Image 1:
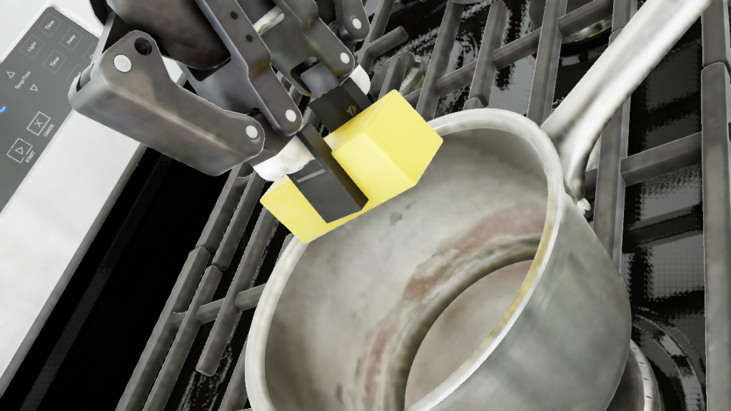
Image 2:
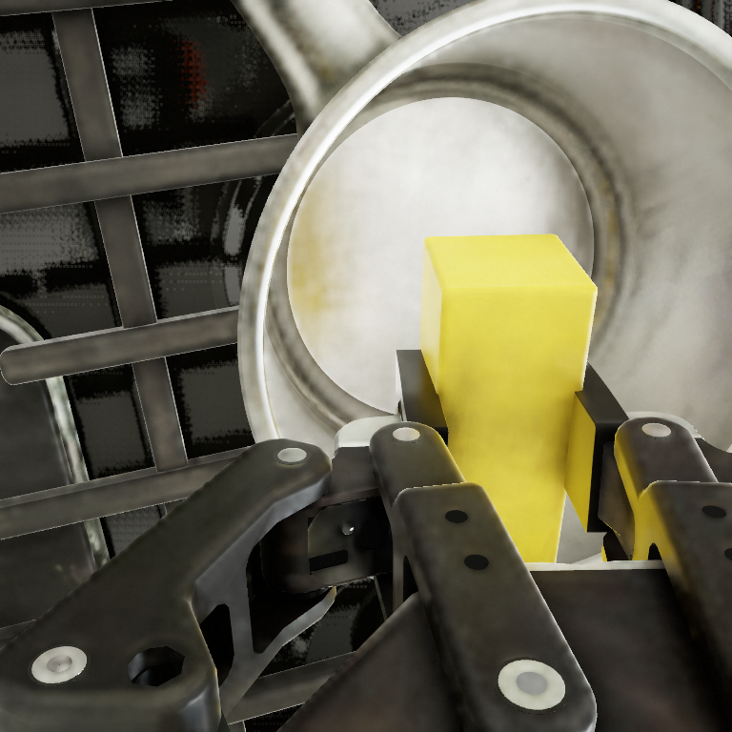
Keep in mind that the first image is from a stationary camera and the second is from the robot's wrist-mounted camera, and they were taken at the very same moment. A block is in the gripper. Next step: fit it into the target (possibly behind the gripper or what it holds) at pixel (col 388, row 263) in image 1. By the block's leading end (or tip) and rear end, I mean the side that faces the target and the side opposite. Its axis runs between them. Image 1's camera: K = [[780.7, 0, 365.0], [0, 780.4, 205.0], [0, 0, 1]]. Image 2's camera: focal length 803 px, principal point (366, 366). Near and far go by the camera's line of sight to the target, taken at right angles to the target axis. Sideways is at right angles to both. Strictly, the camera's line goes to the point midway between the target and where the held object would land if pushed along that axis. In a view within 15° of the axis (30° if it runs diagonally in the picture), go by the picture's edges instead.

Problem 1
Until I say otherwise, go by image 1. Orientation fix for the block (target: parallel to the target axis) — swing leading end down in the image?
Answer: No

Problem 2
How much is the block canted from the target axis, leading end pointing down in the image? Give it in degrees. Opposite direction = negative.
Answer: 3.8

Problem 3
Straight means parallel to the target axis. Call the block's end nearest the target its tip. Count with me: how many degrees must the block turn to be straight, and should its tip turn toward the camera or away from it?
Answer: 13.7 degrees, away from the camera.

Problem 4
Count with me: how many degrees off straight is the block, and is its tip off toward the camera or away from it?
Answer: 13.7 degrees, toward the camera.

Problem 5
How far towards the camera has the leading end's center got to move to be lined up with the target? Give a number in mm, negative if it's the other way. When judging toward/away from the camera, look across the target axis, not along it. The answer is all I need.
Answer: 22.6

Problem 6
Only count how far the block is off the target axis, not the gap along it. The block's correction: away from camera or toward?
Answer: Toward the camera.
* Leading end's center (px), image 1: (370, 196)
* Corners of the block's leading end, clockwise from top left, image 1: (333, 204), (445, 140), (416, 186), (304, 245)
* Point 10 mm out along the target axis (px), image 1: (371, 248)
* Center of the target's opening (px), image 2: (557, 330)
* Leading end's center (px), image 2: (477, 397)
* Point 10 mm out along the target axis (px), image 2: (577, 343)
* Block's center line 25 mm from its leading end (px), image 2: (500, 462)
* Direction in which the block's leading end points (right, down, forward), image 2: [-0.06, -0.48, 0.87]
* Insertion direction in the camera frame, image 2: [-0.25, -0.33, 0.91]
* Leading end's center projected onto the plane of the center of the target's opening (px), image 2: (456, 376)
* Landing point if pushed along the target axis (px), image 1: (391, 215)
